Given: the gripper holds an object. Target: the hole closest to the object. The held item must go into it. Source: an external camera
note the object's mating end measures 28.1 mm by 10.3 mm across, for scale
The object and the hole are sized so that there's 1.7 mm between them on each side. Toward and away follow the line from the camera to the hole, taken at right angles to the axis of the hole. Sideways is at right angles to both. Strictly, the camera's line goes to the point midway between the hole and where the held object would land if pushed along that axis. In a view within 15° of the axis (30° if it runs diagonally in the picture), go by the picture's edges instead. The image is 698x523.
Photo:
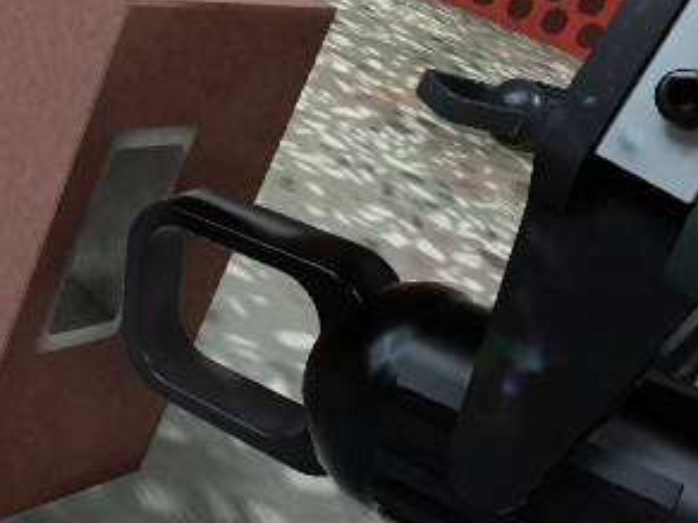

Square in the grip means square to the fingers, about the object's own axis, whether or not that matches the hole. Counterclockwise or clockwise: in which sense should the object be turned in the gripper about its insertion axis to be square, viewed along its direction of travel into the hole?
Clockwise

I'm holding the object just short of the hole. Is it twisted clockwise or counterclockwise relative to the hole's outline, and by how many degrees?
Counterclockwise, 7 degrees.

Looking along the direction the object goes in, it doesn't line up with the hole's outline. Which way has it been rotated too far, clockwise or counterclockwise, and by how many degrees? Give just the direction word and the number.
counterclockwise 7

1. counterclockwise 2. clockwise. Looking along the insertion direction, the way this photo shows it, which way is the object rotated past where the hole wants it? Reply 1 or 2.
1

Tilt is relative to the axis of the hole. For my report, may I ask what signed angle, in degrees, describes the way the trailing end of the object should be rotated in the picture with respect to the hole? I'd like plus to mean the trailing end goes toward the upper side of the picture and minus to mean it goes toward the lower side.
-14°

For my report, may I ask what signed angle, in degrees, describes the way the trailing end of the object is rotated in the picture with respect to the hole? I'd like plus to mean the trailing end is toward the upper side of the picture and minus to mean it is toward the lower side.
+14°

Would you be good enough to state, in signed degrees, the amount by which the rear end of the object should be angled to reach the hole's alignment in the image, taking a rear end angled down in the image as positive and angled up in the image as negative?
+14°
